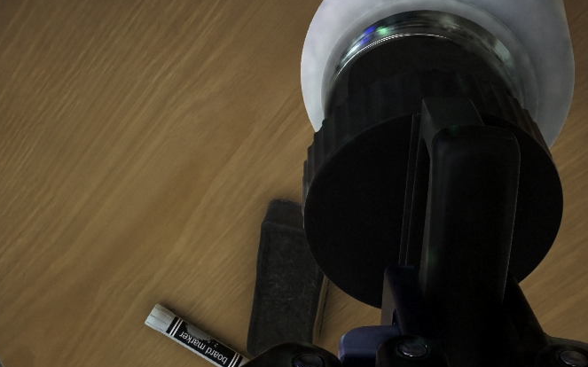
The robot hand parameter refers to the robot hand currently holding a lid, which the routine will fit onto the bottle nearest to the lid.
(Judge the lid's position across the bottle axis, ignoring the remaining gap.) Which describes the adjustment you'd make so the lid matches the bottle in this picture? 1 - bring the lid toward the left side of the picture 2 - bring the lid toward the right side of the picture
1
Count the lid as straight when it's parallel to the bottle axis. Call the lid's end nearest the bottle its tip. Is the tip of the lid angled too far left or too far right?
Too far left
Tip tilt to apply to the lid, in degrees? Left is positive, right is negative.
-14.4°
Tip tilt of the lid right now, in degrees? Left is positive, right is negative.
+14.4°
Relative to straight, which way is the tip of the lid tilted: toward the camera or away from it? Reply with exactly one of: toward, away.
toward
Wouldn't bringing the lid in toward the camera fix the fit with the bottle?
Yes
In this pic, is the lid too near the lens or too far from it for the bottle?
Too far
